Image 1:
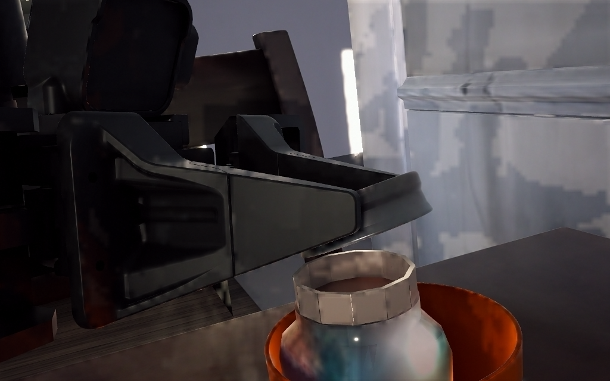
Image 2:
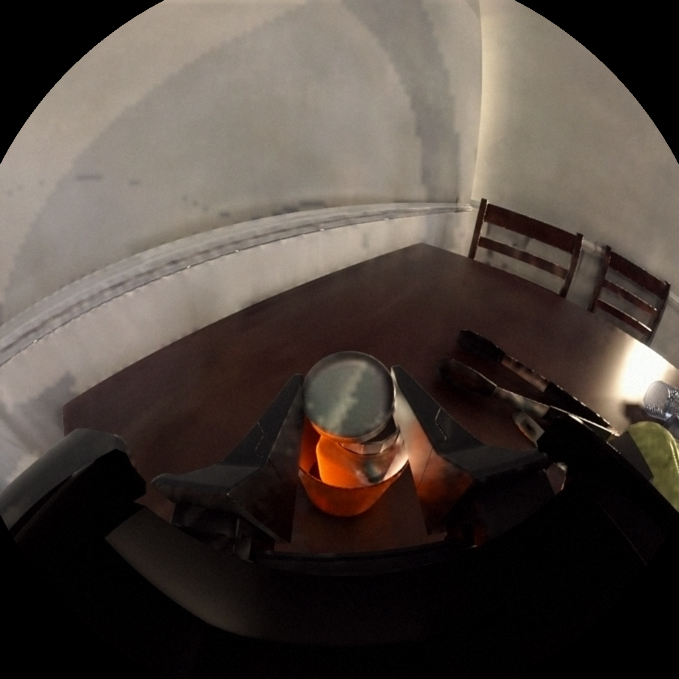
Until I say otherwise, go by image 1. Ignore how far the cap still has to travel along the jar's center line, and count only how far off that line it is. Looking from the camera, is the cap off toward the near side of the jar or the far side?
Far side
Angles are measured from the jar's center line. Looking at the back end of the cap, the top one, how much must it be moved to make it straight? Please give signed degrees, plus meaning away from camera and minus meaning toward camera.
-14°
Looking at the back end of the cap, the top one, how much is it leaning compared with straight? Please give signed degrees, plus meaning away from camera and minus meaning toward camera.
+14°
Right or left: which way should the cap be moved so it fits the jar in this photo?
left
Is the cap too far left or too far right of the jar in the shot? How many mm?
Right, 5 mm
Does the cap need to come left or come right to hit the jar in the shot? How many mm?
Left, 5 mm
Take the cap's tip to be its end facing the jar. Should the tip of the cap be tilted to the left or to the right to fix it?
The tip should be tilted to the left.
